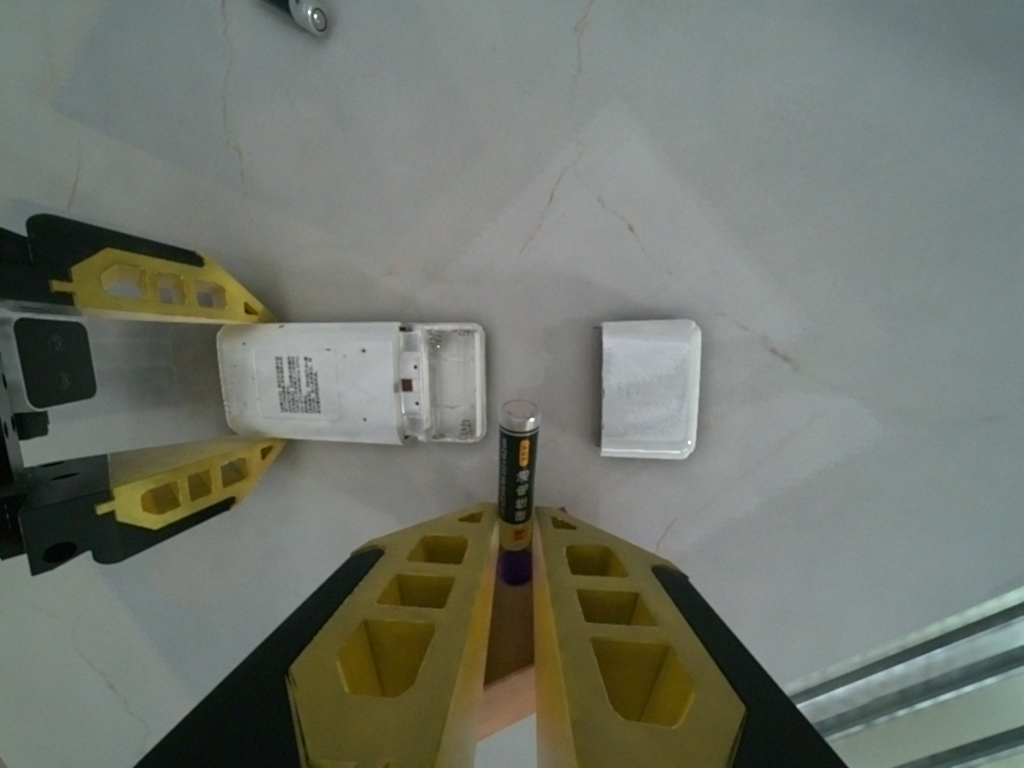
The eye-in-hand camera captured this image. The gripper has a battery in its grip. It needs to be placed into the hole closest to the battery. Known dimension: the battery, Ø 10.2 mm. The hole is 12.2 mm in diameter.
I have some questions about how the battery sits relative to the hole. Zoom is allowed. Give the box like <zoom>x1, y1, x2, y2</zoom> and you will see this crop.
<zoom>350, 430, 570, 650</zoom>
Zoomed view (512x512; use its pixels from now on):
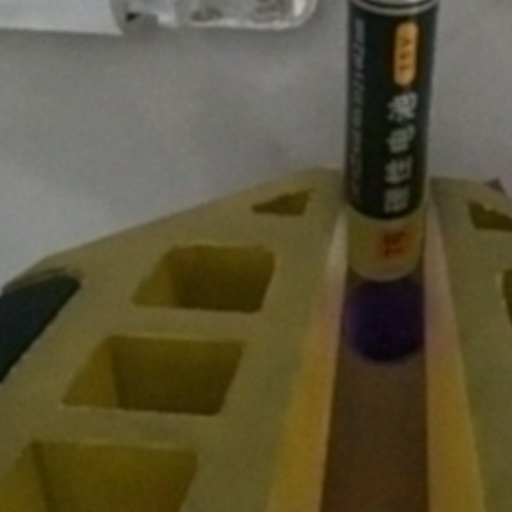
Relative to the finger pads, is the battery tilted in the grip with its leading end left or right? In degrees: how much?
0 deg
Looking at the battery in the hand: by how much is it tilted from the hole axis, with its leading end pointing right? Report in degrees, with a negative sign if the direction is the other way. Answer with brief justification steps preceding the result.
Leading end at [381, 253]
30 mm back along its center line: [390, 62]
If it were straight, that would be at [360, 76]
The difference has a component of 31.8 px right
At about 9.04 px/mm, that's 31.8 / 9.04 = 3.5 mm
Its back end leans asin(3.5 / 30) = 7° that way, so its leading end points left
Answer: -7
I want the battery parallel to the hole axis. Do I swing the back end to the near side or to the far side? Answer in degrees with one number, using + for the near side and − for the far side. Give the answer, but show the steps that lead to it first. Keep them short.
If it were straight, the battery would be seen about 35° from end-on
It's seen about 39° from end-on
Its back end leans 39 - 35 = 4° to the far side, so its leading end points to the near side
Answer: 4
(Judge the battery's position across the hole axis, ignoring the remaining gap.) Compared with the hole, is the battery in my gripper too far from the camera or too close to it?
It's too close to the camera.
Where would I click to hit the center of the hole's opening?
[387, 316]
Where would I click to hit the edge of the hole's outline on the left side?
[344, 323]
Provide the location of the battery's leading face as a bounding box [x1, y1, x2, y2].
[342, 221, 419, 288]
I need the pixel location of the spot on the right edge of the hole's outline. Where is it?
[429, 309]
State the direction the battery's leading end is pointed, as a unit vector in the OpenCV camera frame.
[-0.03, 0.92, 0.40]
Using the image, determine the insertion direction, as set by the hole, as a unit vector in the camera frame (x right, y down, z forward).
[0.08, 0.88, 0.46]
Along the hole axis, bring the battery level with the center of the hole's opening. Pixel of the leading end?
[390, 328]
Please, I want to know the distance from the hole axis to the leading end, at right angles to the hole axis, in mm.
1.8 mm
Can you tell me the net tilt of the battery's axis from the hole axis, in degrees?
8 deg
